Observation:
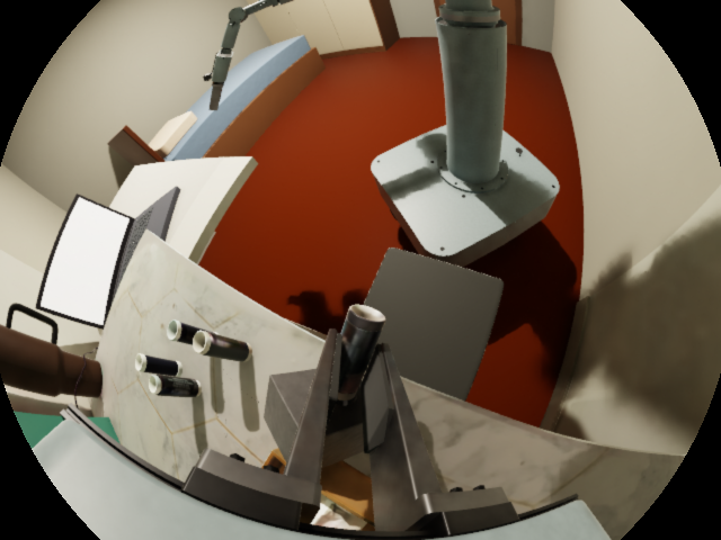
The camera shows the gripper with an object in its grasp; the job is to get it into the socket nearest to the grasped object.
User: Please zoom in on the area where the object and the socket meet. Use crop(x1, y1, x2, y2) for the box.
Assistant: crop(250, 280, 390, 420)
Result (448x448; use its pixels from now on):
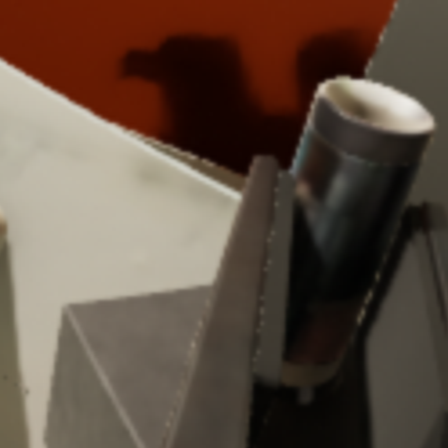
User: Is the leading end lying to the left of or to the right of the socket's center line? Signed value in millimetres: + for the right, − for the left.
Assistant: 0.4
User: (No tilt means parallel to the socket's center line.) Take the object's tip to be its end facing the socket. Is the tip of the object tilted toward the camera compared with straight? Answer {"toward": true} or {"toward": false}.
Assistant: {"toward": true}
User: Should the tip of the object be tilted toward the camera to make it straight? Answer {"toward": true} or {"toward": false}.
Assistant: {"toward": false}
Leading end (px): (287, 351)
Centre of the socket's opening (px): (282, 356)
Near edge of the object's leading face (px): (274, 383)
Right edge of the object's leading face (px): (337, 369)
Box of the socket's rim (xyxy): [221, 314, 343, 402]
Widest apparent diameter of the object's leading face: 106 px
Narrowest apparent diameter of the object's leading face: 64 px
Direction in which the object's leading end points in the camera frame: [-0.31, 0.93, 0.21]
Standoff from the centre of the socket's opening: 1.9 mm
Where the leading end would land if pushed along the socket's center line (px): (284, 358)
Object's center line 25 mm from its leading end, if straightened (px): (326, 248)
